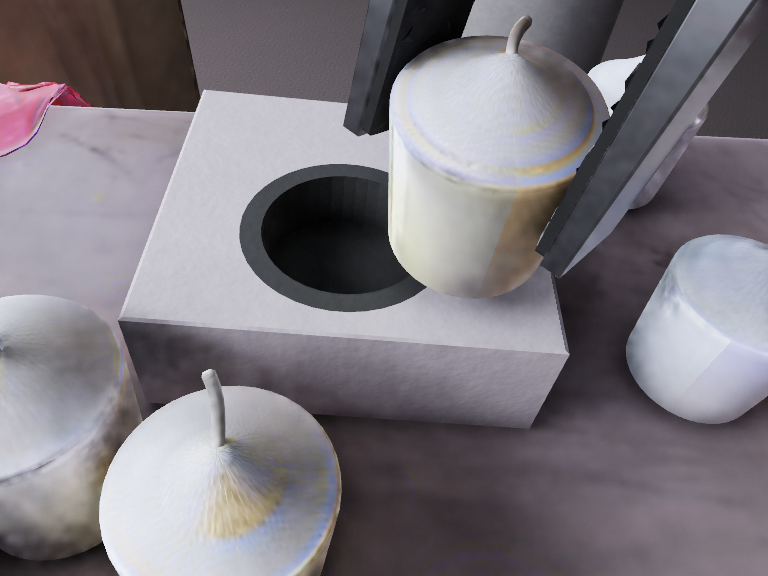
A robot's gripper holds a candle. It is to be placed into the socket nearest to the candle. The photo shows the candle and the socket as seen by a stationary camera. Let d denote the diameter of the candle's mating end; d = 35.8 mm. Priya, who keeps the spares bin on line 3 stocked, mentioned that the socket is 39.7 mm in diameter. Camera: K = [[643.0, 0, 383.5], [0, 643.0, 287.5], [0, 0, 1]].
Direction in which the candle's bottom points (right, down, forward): [-0.04, 0.53, 0.85]
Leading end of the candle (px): [465, 236]
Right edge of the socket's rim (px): [428, 243]

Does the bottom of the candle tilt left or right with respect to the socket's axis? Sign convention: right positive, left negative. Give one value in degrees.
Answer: +2
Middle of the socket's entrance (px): [345, 230]
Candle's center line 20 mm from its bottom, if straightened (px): [484, 164]

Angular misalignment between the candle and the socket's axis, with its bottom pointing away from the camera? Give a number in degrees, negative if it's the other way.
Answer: +9

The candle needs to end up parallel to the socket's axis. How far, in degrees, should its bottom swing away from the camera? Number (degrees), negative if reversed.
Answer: -9

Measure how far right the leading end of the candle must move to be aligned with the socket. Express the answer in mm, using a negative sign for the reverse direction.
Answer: -27
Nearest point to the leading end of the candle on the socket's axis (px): [348, 200]

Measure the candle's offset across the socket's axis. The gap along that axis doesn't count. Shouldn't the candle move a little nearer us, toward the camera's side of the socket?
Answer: No

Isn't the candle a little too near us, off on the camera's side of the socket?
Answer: Yes
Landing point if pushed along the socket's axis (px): [457, 266]
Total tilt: 9°
